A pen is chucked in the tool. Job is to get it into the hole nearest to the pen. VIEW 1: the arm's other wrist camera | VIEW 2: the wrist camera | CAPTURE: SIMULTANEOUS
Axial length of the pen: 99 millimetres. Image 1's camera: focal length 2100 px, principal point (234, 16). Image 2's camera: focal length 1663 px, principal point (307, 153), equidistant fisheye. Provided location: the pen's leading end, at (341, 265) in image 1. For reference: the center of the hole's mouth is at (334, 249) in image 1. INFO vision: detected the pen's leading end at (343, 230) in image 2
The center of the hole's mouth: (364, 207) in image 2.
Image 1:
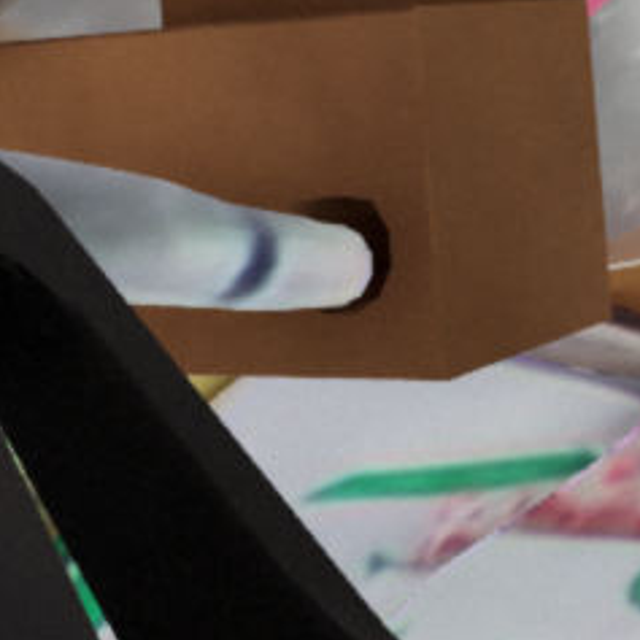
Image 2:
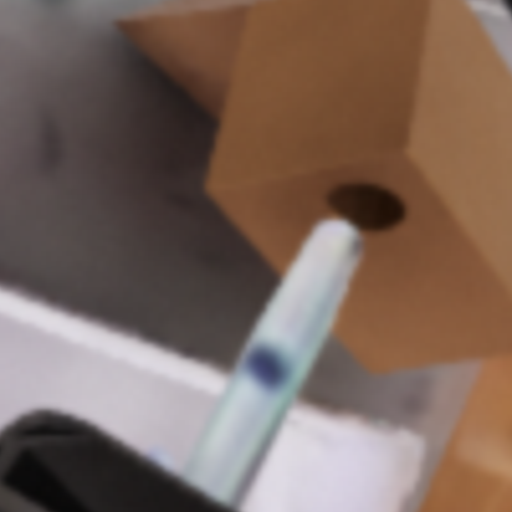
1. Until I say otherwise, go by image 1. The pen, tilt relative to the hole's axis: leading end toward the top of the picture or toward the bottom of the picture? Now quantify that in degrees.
8° down

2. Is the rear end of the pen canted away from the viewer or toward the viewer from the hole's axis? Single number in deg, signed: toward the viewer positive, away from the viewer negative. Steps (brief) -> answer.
Leading end at (341, 265)
30 mm back along its center line: (185, 247)
If it were straight, that would be at (125, 320)
The difference has a component of 68.1 px toward the viewer
At about 11.58 px/mm, that's 68.1 / 11.58 = 5.9 mm
Its rear end leans asin(5.9 / 30) = 11° that way, so its leading end points away from the viewer
So: 11

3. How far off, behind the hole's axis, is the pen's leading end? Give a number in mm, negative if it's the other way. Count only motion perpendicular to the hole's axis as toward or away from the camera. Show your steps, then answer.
Image 1: leading end at (341, 265), hole at (334, 249)
Image 2: leading end at (343, 230), hole at (364, 207)
Let g be the gap along the axis, d the offset away from image 1's camera, and s the offset downward in image 1
s ≈ 1.4 mm
In image 1 it looks -0.2 mm out along the axis: 0.52 g + 0.85 d - 0.01 s = -0.2
In image 2 it looks 3.5 mm out along the axis: 0.82 g + 0.41 d - 0.4 s = 3.5
Solving: g = 7.3 mm, d = -4.7 mm
So: -4.7

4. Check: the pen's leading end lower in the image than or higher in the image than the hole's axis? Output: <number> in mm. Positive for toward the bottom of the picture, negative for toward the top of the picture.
1.4
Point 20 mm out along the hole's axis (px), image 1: (205, 280)
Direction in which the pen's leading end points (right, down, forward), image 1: [0.40, 0.15, 0.90]
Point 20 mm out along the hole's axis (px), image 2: (342, 331)
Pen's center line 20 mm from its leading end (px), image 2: (284, 346)
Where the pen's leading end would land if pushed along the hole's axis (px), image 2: (351, 186)
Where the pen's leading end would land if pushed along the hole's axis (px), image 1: (384, 254)
